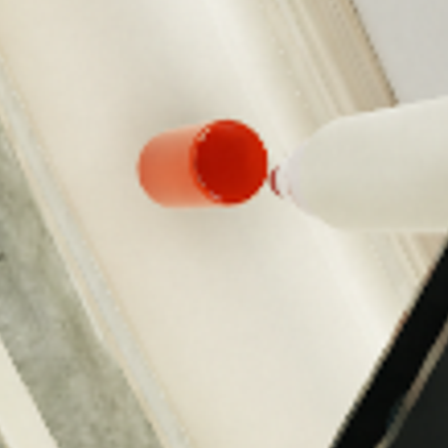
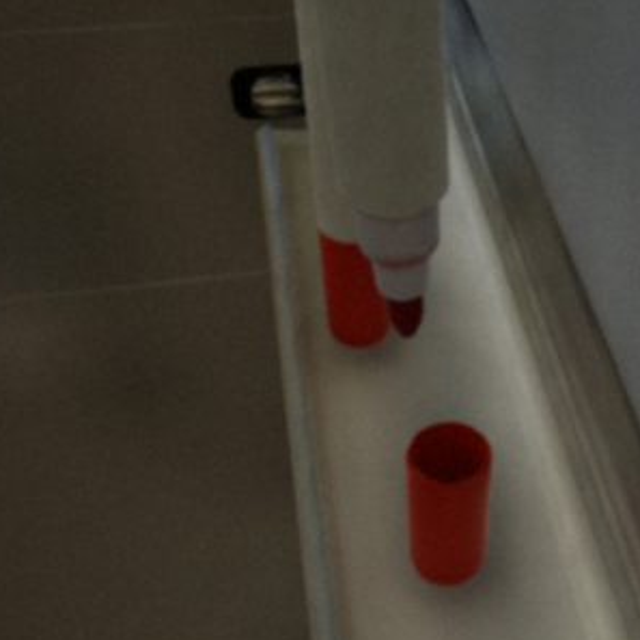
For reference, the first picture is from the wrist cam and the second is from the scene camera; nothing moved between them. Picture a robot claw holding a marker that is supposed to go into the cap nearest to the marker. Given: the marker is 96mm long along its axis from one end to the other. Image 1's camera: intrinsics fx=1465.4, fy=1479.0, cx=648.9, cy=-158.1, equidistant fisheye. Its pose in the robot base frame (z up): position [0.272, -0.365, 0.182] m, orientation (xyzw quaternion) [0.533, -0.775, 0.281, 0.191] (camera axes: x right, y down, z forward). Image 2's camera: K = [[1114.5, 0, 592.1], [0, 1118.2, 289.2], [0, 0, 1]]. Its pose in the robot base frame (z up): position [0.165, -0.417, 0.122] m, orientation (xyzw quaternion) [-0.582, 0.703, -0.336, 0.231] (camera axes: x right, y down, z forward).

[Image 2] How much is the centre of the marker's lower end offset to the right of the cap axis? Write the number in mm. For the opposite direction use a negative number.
-4.1
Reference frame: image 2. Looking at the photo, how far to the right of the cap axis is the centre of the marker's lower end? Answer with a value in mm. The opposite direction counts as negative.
-4.1
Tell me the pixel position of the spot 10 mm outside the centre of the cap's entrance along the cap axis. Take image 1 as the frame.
(259, 158)
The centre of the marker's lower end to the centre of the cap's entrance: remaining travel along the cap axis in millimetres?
22.6 mm
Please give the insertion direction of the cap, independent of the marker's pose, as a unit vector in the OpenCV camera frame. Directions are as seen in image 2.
[-0.07, 0.74, 0.67]
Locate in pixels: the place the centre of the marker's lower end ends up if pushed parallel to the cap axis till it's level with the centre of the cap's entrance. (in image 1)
(205, 187)
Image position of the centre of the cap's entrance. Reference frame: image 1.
(230, 162)
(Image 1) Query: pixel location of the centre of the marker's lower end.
(275, 181)
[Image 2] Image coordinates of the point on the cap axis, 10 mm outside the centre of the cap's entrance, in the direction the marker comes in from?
(447, 398)
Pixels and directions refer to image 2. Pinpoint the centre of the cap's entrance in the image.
(449, 452)
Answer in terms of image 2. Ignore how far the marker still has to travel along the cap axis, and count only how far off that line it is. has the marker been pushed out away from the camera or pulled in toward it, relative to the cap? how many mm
pulled in toward the camera, 1.9 mm
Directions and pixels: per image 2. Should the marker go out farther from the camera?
Yes
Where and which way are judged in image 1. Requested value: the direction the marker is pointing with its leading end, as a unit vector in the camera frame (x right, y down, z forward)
[-0.58, 0.23, 0.78]
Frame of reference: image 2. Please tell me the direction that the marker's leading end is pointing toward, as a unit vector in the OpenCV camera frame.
[-0.04, 0.74, 0.67]
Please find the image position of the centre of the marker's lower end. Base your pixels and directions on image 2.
(407, 334)
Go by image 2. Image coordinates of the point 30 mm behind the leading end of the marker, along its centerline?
(386, 98)
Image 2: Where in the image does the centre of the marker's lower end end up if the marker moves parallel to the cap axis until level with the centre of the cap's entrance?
(416, 466)
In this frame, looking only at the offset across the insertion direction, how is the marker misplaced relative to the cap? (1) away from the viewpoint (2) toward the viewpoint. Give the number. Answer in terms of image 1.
2
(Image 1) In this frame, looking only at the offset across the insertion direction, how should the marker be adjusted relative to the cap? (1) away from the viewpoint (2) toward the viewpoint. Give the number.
1
